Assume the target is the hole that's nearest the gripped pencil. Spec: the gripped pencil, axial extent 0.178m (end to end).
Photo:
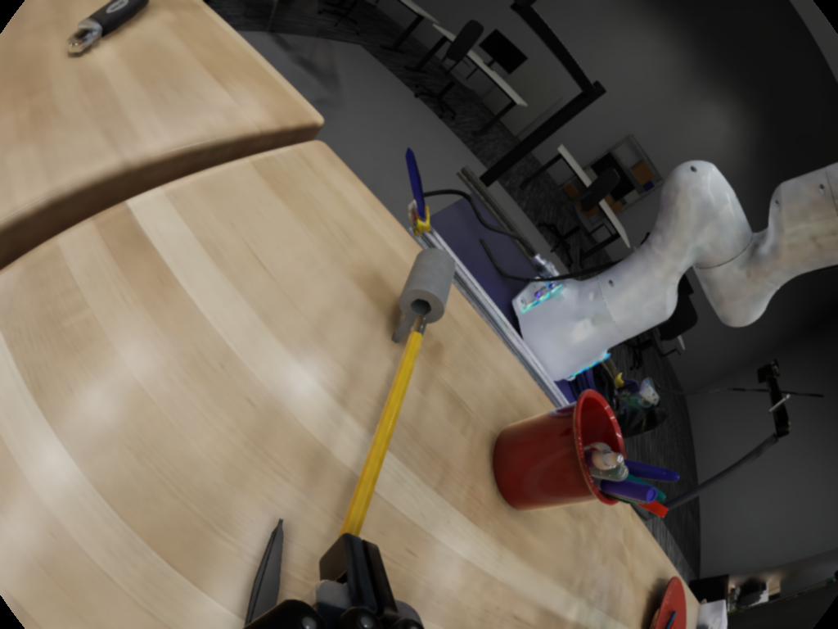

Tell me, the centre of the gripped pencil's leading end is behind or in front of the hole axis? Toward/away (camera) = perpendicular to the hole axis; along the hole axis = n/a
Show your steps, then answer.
Leading end at (422, 318), hole at (421, 307)
Gap along the axis ≈ 11.0 mm
Pushed straight in, it lands at (426, 306)
Its miss has a component of 2.6 px toward the viewer
Scale that way ≈ 1.14 px/mm
Offset = 2.6 / 1.14 = 2.3 mm
So: In front
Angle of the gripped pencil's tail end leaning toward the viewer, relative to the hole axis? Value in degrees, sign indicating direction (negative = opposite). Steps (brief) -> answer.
If it were straight, the gripped pencil would be seen about 47° from end-on
It's seen about 46° from end-on
Its tail end leans 47 - 46 = 1° toward the viewer, so its leading end points away from the viewer
So: 1
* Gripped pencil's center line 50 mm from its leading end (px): (399, 385)
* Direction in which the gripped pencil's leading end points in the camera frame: [0.23, -0.67, 0.71]
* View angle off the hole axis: 45 degrees
